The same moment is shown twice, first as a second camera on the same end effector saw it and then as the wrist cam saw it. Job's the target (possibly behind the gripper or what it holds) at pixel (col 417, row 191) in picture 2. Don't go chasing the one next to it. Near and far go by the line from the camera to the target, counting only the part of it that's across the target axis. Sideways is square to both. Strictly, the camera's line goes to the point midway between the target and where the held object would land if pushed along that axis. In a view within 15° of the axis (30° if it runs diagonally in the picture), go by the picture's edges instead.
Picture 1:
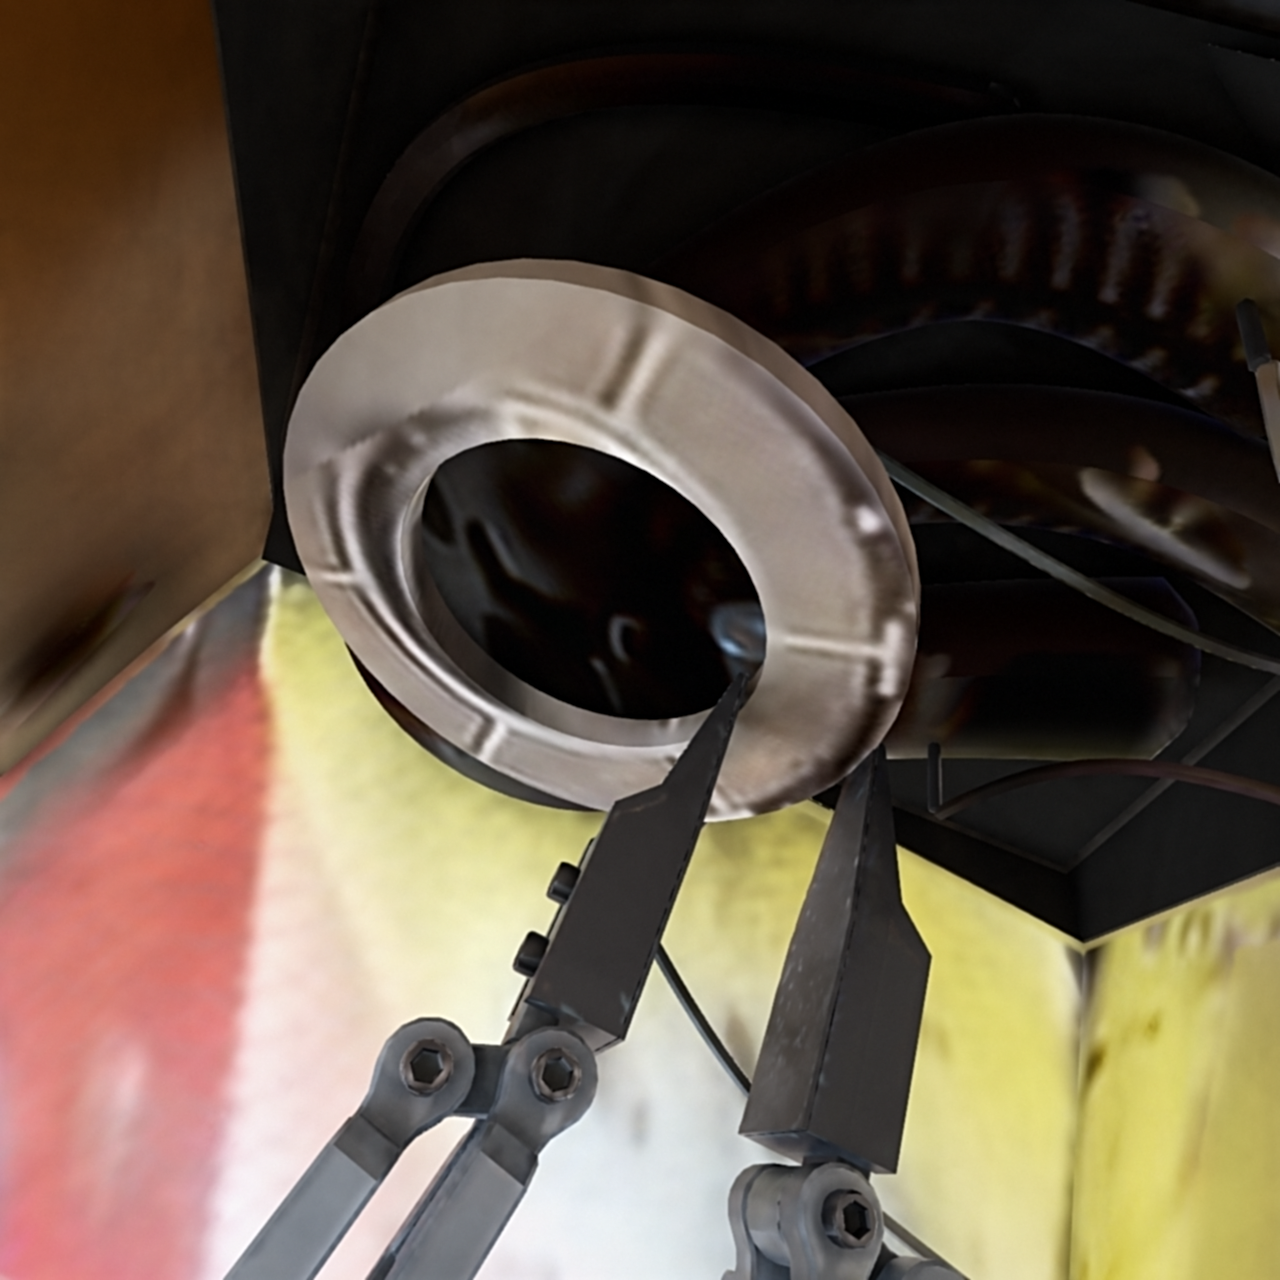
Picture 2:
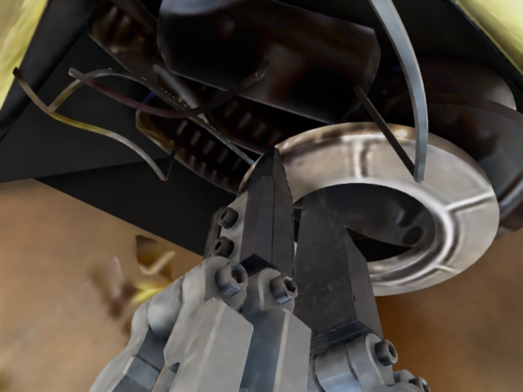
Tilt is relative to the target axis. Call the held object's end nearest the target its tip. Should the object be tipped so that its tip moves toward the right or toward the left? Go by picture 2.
Its tip should move toward the right.

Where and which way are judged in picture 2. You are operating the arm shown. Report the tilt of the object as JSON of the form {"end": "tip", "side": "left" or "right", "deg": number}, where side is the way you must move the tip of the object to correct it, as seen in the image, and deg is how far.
{"end": "tip", "side": "right", "deg": 9}

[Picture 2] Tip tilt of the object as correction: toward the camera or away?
As correction, the tip should be tilted 6° toward the camera.

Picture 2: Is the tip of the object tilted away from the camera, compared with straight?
Yes

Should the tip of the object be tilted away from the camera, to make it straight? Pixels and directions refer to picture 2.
No

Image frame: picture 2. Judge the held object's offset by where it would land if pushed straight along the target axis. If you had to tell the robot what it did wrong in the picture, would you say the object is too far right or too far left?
I'd say it's too far left.

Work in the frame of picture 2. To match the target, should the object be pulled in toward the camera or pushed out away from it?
Pulled in

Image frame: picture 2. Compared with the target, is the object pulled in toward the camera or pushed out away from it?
Pushed out
